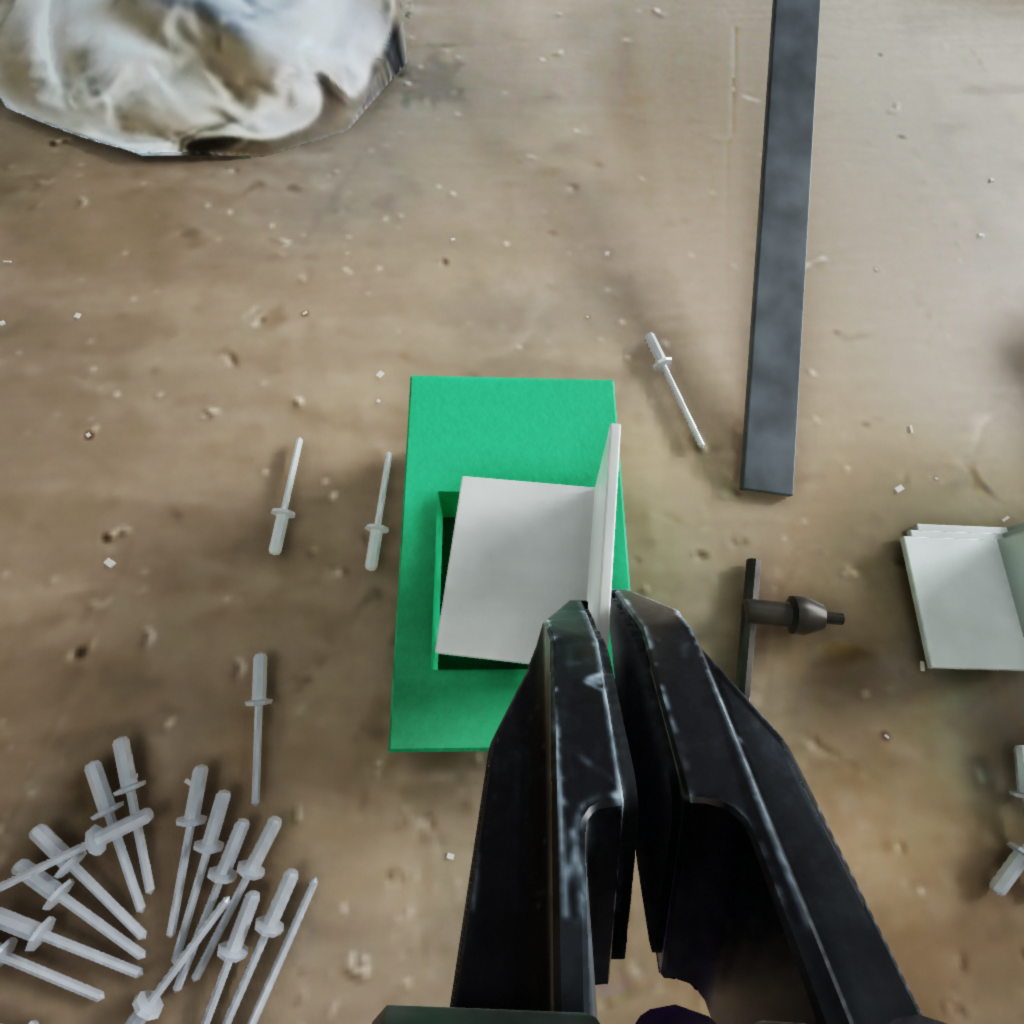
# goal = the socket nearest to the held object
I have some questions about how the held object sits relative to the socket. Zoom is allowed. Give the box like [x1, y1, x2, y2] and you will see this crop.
[280, 400, 650, 770]
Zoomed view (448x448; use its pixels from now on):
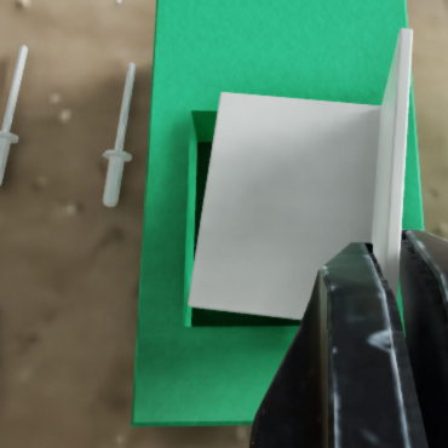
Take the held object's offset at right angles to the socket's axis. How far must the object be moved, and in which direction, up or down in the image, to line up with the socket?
0.7 mm down
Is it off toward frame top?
Yes
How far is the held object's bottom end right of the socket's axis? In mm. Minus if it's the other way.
+3.2
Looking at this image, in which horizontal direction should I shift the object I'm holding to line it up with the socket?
To the left.
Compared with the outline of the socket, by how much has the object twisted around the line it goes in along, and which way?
Clockwise, 7.1°.
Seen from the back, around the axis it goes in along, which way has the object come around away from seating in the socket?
Clockwise
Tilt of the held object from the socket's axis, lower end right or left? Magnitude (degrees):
right, 6.0 deg
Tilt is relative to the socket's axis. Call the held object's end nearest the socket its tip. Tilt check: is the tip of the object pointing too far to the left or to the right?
right
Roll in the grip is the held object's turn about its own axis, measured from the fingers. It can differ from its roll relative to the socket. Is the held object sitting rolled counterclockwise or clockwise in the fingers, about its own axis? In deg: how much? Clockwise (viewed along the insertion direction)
clockwise, 5.9 deg
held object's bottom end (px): (293, 204)
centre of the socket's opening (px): (275, 213)
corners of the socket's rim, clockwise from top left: (190, 110), (358, 112), (369, 325), (182, 326)
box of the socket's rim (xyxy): [182, 110, 369, 326]
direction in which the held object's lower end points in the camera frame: [0.05, 0.32, 0.94]
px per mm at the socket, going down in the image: 5.0
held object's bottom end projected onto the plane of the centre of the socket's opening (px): (292, 209)
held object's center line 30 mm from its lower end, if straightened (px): (307, 158)
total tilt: 6.0 deg
